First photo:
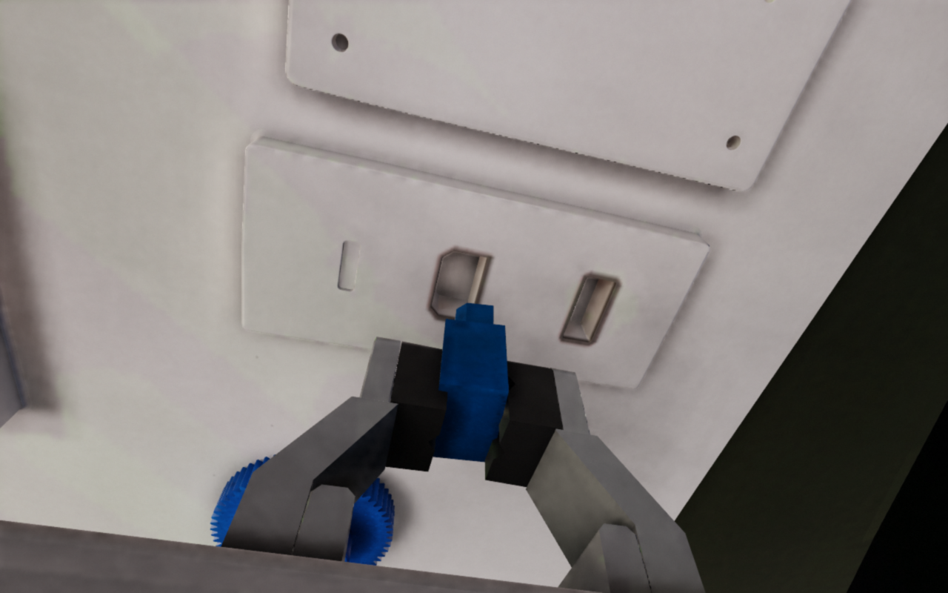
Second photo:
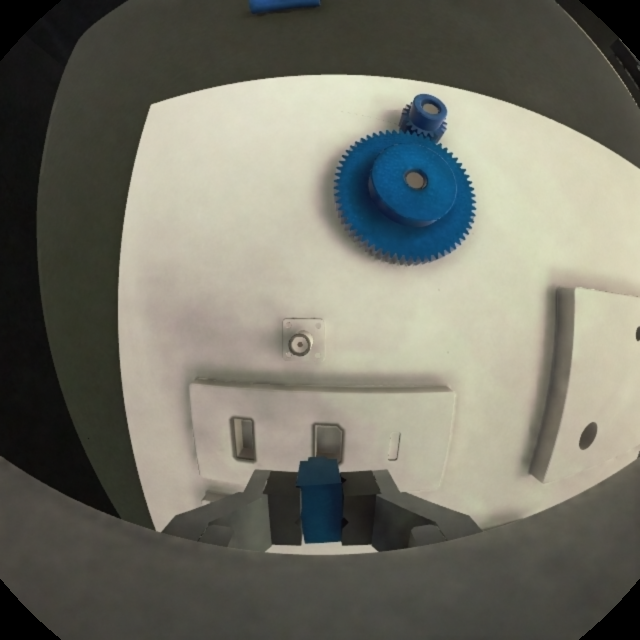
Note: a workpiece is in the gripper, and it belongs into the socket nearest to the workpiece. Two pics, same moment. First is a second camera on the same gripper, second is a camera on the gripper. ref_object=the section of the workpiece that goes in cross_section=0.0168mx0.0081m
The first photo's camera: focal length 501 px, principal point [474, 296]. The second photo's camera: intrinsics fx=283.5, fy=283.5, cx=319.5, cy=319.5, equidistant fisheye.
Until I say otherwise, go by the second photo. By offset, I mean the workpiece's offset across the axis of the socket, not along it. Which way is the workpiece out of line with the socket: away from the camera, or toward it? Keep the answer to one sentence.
It is out of line away from the camera.
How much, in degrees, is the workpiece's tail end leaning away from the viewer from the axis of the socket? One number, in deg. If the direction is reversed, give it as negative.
-8
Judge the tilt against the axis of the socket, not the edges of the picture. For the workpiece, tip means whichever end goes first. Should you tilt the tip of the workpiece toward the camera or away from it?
toward
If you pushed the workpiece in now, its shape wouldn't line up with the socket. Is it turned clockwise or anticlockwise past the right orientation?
It's turned anticlockwise past it.
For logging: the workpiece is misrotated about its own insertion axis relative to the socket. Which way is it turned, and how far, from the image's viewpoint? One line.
counterclockwise 6 degrees
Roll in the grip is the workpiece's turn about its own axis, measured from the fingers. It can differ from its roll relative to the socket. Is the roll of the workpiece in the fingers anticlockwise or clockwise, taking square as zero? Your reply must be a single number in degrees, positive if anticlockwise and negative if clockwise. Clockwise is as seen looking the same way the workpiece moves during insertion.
5
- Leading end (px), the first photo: [470, 332]
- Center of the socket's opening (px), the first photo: [457, 287]
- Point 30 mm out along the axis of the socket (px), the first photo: [463, 357]
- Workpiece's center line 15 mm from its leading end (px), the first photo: [468, 381]
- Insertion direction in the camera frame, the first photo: [-0.07, -0.51, 0.86]
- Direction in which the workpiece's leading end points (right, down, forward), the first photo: [0.02, -0.60, 0.80]
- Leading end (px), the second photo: [321, 476]
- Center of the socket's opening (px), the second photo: [328, 446]
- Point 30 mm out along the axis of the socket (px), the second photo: [325, 487]
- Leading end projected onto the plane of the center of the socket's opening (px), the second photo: [324, 448]
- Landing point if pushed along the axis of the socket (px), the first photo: [465, 285]
